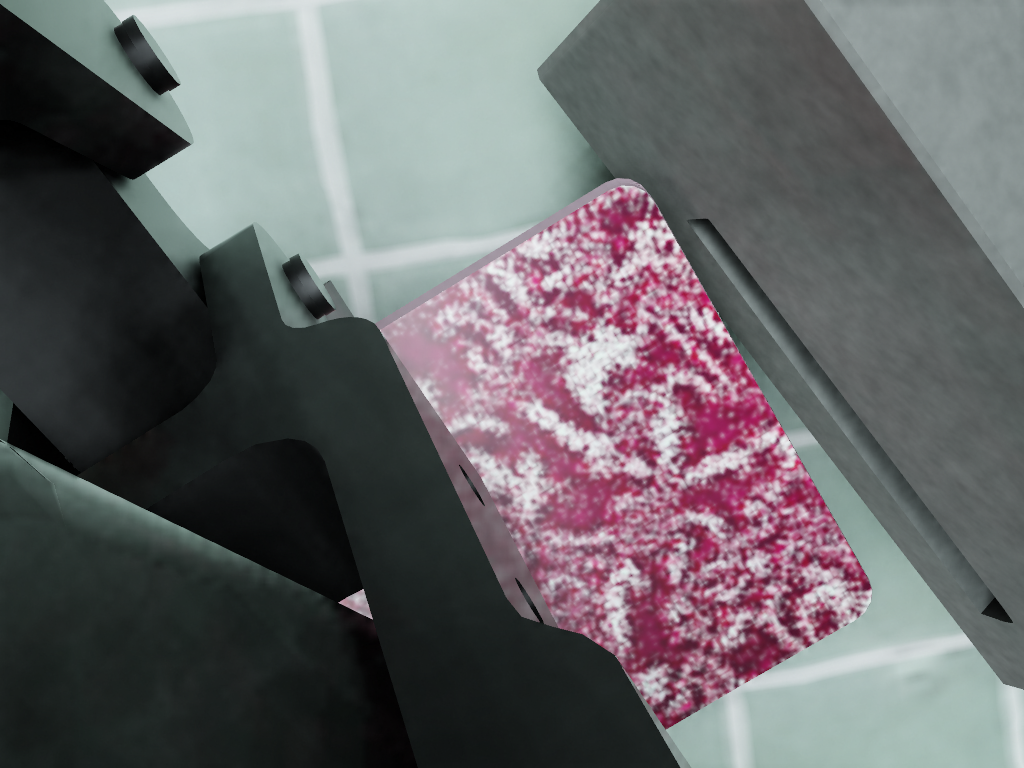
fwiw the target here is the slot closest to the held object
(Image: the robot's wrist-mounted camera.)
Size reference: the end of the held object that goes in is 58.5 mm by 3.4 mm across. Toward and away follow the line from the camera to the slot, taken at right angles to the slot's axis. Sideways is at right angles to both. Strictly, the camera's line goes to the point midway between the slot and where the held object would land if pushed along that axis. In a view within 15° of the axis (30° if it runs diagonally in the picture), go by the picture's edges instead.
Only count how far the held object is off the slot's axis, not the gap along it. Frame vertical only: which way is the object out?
Toward the top

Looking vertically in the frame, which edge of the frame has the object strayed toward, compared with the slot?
The top edge

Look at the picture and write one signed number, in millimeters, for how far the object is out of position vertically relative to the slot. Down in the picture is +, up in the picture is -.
-10 mm

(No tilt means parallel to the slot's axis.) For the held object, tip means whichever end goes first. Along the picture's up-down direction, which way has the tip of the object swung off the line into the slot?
Downward

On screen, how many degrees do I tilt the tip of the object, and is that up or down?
13°, up

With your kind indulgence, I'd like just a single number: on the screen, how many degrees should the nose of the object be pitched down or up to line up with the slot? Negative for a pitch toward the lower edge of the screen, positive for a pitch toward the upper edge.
+13°

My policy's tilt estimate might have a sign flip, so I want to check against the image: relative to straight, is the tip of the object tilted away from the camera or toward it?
The tip is tilted toward the camera.

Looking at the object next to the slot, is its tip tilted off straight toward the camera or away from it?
Its tip is tilted off toward the camera.
